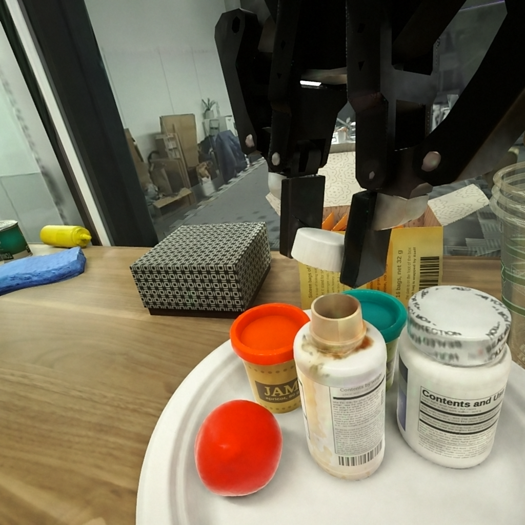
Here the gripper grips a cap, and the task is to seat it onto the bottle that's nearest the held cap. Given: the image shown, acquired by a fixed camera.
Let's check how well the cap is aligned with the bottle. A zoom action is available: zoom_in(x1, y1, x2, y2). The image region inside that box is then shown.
zoom_in(280, 220, 400, 340)
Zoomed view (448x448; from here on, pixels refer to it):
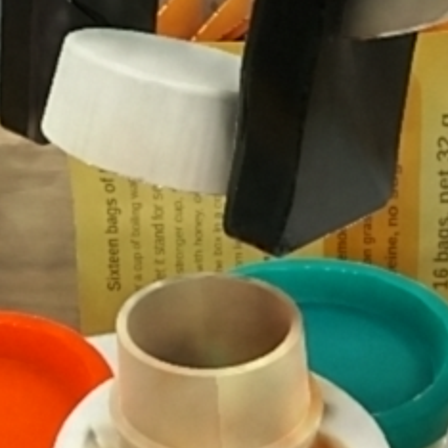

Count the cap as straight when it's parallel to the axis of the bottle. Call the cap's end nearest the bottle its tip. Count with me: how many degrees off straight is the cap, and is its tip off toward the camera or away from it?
12 degrees, toward the camera.

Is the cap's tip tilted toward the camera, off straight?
Yes.

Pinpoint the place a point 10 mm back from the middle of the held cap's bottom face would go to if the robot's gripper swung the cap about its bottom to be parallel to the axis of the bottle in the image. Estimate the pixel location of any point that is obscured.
(151, 74)

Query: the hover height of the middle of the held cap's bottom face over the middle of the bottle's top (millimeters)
20

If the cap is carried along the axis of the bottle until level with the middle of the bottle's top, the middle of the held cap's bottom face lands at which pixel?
(167, 297)

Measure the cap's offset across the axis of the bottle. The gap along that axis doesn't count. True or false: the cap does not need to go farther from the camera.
True

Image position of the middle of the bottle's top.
(207, 319)

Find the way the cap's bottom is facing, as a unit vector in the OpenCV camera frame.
[-0.19, 0.94, 0.30]

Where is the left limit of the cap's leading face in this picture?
(41, 127)

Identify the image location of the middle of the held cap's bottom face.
(157, 154)

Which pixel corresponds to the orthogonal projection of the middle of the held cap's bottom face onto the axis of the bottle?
(199, 172)

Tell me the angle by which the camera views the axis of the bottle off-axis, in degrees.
55

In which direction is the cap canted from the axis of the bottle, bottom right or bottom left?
left

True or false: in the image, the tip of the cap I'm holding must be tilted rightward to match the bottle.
True

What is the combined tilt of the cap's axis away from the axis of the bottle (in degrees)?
21
